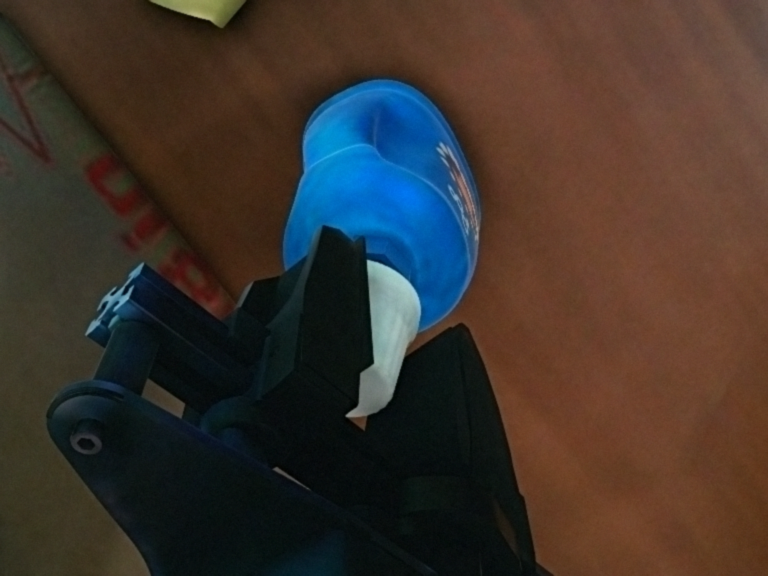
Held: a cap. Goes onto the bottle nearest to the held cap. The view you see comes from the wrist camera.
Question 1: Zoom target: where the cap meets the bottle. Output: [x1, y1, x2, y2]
[270, 230, 470, 430]
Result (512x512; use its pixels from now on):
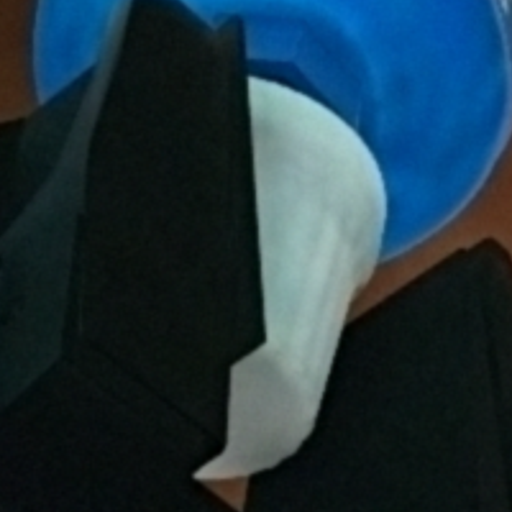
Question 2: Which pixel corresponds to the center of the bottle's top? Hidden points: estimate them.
(241, 163)
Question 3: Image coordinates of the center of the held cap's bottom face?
(234, 182)
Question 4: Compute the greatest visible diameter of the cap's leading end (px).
309 px
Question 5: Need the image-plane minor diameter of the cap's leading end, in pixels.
215 px
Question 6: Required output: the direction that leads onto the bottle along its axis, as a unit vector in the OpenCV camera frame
[0.08, -0.34, 0.94]
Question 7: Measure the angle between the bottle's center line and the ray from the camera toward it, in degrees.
21°
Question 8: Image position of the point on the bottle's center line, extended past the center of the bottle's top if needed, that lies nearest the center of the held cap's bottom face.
(234, 187)
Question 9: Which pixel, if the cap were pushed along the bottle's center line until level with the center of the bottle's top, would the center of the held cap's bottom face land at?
(241, 158)
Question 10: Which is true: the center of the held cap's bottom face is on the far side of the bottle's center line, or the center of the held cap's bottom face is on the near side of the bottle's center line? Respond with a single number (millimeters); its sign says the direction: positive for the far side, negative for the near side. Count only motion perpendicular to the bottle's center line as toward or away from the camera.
-0.5
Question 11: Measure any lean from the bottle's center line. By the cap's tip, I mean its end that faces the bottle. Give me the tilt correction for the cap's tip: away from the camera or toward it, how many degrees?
Away from the camera, 24°
